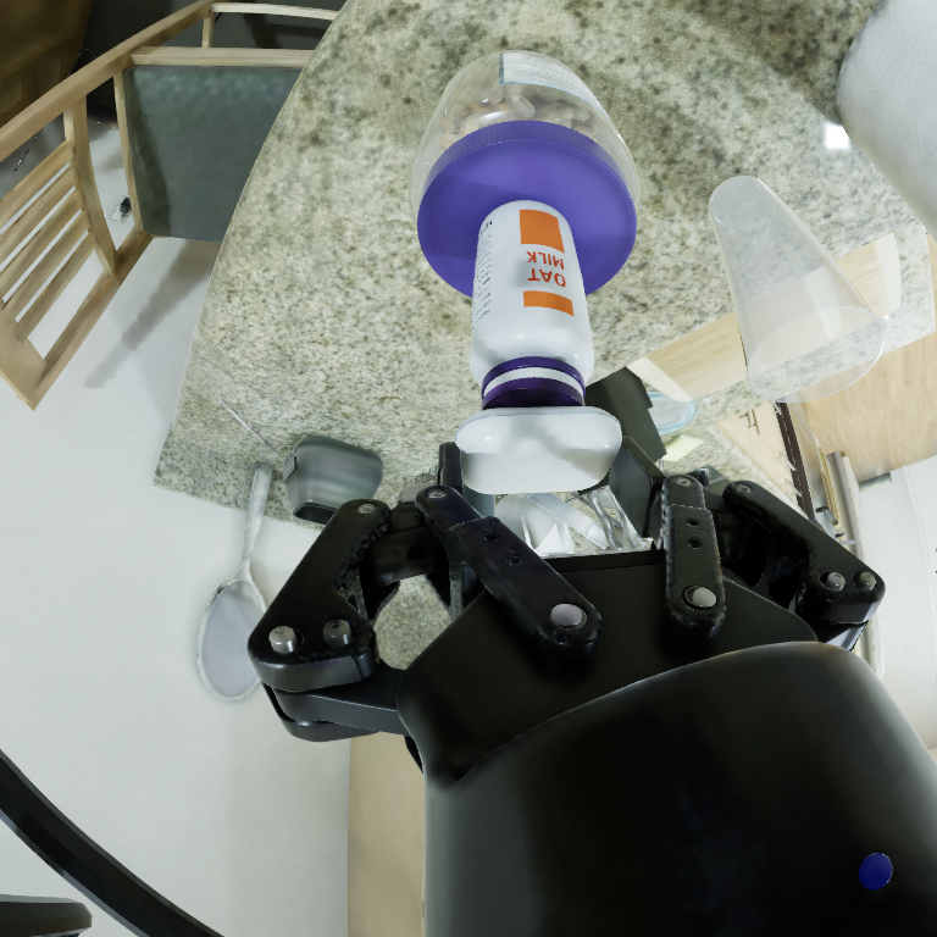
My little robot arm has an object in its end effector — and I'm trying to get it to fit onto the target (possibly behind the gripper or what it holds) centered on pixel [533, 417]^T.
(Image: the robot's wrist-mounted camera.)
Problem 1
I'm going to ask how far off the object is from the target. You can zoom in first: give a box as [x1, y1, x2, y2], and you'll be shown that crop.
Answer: [430, 330, 670, 570]
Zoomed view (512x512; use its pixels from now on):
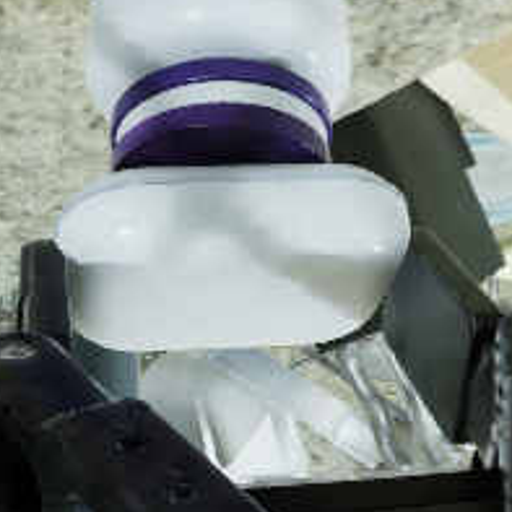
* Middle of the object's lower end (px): (224, 217)
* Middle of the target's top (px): (221, 188)
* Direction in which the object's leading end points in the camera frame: [-0.04, -0.88, 0.48]
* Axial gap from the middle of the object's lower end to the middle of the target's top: 3 mm
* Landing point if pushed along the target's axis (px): (223, 203)
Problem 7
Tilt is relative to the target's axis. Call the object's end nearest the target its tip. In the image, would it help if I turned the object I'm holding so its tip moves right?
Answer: Yes
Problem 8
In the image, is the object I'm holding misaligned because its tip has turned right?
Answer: No
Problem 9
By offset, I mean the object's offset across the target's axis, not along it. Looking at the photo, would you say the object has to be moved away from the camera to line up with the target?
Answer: No
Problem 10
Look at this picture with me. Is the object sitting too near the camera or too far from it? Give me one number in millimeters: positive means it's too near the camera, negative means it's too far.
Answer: -5 mm
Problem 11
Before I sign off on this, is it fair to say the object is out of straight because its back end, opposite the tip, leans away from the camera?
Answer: No
